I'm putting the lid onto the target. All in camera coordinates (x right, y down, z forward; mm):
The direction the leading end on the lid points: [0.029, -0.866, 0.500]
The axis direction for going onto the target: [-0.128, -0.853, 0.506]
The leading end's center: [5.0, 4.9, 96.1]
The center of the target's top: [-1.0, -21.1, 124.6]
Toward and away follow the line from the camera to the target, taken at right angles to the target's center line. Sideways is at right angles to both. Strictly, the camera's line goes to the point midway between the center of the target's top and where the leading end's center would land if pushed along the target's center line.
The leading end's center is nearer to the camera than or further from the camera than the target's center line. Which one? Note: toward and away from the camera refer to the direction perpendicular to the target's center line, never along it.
Nearer
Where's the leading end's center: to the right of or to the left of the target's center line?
Right
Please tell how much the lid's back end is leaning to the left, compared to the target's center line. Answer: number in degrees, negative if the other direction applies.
9
